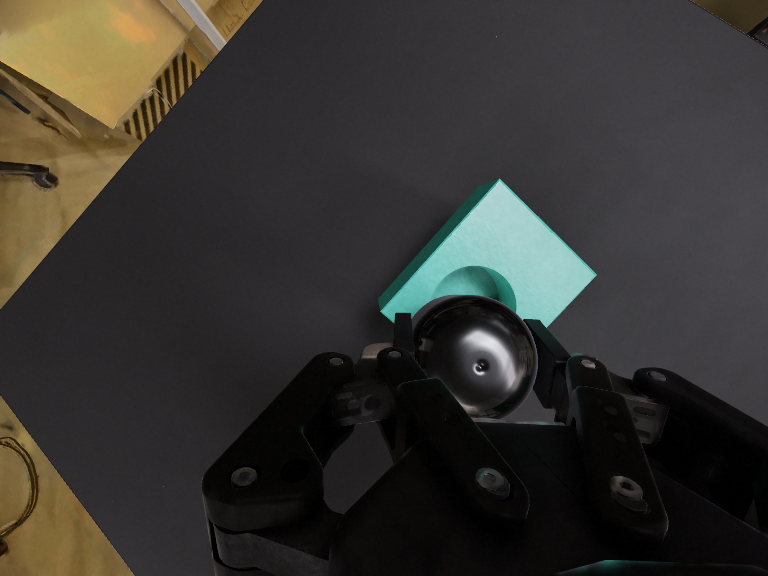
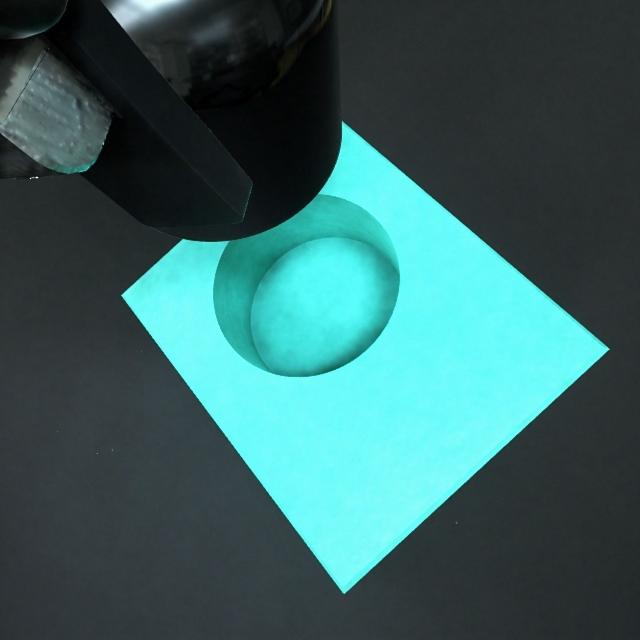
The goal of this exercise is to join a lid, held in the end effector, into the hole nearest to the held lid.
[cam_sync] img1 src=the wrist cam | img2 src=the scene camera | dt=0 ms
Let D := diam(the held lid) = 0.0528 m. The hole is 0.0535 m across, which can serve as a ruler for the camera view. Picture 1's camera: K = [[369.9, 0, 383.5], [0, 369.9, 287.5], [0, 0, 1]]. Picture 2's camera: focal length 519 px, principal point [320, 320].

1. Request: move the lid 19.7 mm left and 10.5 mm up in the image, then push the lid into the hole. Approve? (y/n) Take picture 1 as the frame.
No. That move goes the wrong way. Swing the lid's back end 4 degrees right and 10 degrees down in the image, pivoting on its leading end. Shift the lid 19.7 mm right and 10.5 mm up in the image. Then guide it straight in.
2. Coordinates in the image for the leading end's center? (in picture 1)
[456, 347]
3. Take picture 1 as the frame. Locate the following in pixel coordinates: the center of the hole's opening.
[473, 309]
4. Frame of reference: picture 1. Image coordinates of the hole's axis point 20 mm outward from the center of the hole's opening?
[483, 317]
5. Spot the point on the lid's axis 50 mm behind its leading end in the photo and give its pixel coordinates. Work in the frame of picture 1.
[479, 365]
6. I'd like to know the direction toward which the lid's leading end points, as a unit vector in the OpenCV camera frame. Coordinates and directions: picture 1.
[0.03, 0.03, 1.00]
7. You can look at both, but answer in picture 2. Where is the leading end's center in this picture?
[222, 134]
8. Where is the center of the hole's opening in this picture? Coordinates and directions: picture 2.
[302, 281]
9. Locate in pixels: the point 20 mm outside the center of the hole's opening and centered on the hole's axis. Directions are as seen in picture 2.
[280, 253]
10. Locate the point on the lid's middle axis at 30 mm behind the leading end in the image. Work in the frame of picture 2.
[181, 15]
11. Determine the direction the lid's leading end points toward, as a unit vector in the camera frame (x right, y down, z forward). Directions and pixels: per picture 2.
[0.05, 0.32, 0.95]
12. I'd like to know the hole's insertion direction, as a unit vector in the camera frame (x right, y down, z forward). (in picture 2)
[0.23, 0.26, 0.94]
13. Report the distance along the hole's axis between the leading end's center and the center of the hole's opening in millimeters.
39.5 mm
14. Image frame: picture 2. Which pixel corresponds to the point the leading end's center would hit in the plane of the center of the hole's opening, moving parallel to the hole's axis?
[277, 215]
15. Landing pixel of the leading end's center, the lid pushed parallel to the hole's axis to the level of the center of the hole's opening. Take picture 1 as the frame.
[440, 327]
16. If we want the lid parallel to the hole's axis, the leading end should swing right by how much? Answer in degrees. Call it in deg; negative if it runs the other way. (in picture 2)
11
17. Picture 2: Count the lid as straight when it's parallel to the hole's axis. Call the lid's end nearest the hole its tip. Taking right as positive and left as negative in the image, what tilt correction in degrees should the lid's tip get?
11°
